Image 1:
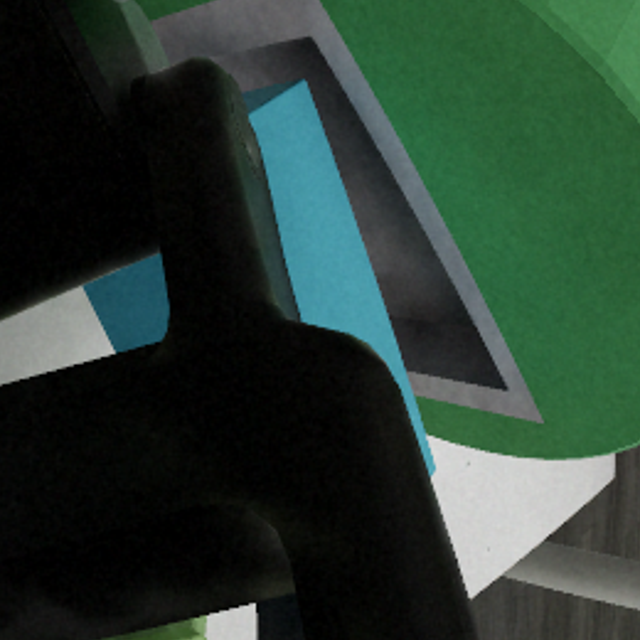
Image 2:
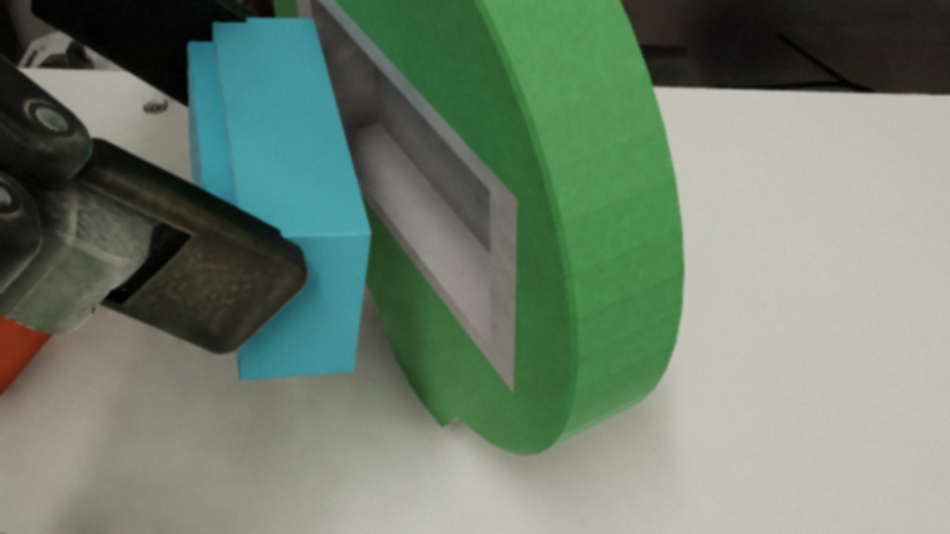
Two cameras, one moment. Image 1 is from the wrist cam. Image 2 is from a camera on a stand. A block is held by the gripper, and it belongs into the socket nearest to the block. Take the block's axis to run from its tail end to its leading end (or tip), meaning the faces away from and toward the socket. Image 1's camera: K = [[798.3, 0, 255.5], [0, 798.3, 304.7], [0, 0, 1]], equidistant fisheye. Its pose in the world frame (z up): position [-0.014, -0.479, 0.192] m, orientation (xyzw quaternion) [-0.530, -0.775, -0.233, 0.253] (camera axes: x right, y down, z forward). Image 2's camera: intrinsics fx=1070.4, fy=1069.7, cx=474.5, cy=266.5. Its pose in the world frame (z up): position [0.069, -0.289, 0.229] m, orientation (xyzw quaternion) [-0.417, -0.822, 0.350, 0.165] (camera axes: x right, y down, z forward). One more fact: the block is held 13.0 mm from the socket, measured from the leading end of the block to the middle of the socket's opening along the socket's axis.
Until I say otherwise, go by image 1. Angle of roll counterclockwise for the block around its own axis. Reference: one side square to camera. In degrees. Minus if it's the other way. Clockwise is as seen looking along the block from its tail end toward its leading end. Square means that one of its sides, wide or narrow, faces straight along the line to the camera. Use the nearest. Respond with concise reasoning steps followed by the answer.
Across its leading end, its midline runs from x=213, y=99 to x=354, y=459
Square to the camera, that would run from x=143, y=150 to x=438, y=445
So it's rolled about 33° clockwise
=> -33
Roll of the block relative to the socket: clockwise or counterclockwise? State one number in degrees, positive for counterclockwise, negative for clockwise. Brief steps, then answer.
Across its leading end, its midline runs from x=213, y=99 to x=354, y=459
Matched to the socket, that would run from x=210, y=99 to x=356, y=459
So it's rolled about 1° clockwise
=> -1
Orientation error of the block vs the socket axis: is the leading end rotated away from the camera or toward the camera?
Away
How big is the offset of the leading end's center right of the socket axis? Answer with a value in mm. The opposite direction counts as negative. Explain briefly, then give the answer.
Leading end at x=291, y=297, socket at x=335, y=236
Gap along the axis ≈ 13.0 mm
Pushed straight in, it lands at x=336, y=237
Its miss has a component of 1.5 px right
Scale that way ≈ 6.39 px/mm
Offset = 1.5 / 6.39 = 0.2 mm
=> 0.2
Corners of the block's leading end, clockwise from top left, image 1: x=137, y=118, x=305, y=77, x=437, y=469, x=281, y=450
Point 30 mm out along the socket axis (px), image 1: x=224, y=384
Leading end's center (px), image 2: x=332, y=184
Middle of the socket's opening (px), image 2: x=395, y=161
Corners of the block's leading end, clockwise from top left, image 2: x=313, y=17, x=371, y=232, x=353, y=372, x=304, y=150
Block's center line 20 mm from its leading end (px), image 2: x=219, y=187
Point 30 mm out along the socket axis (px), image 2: x=244, y=217
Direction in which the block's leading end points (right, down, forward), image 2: [0.96, -0.05, 0.29]
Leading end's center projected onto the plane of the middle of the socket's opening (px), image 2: x=396, y=161
